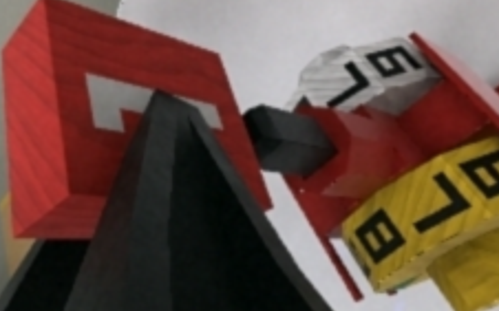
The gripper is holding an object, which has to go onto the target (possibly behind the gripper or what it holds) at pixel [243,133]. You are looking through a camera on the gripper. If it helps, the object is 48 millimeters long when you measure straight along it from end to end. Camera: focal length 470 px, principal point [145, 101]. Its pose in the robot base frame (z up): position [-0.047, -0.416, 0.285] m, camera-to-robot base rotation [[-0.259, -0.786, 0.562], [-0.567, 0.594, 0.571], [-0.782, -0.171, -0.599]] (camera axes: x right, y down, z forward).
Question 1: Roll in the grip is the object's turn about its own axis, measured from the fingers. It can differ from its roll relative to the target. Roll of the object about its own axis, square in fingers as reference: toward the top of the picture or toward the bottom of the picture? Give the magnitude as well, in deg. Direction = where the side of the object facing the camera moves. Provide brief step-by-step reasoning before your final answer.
Across its leading end, its midline runs from [194, 74] to [241, 224]
Square in the fingers, that would run from [193, 74] to [242, 223]
So it's rolled about 1° toward the bottom of the picture
Final answer: Down, 1 degree
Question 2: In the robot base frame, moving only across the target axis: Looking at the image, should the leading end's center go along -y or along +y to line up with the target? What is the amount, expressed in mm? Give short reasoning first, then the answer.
Move toward the bottom of the picture ≈ -3.3 mm, along [-0.75, 0.66, 0.00]
Move to the far side ≈ -1.7 mm, along [0.66, 0.75, 0.00]
y: -3.3 × 0.66 + -1.7 × 0.75 = -3.5 mm
Final answer: -y, 3.5 mm
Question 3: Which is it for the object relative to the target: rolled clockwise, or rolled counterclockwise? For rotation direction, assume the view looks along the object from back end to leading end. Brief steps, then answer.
Across its leading end, its midline runs from [194, 74] to [241, 224]
Matched to the target, that would run from [189, 78] to [247, 220]
So it's rolled about 6° clockwise
Final answer: Clockwise
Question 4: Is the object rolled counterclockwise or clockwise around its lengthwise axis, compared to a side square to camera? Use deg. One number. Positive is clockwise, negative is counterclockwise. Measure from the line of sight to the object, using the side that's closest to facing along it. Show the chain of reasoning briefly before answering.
Across its leading end, its midline runs from [194, 74] to [241, 224]
Square to the camera, that would run from [229, 60] to [201, 226]
So it's rolled about 35° counterclockwise
Final answer: -35
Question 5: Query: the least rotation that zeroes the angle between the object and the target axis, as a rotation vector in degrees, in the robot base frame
[-1, 0, 0]
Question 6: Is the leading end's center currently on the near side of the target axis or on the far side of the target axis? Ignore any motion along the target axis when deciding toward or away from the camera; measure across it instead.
Far side
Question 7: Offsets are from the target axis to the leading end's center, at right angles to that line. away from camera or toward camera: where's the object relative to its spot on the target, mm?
away from camera, 1.7 mm
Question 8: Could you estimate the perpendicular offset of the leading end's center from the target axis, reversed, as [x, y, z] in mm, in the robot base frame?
[1.3, -3.5, 0.0]
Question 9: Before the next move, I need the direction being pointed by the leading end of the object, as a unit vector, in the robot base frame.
[0.00, 0.01, -1.00]
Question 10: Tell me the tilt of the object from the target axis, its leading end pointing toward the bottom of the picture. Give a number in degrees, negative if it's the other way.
0
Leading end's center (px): [215, 142]
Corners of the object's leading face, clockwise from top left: [170, 93], [219, 52], [275, 207], [211, 238]
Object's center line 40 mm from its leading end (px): [68, 116]
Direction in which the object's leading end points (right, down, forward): [0.77, 0.18, 0.61]
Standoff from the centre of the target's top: 7.2 mm
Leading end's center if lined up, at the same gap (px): [223, 129]
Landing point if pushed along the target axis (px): [235, 145]
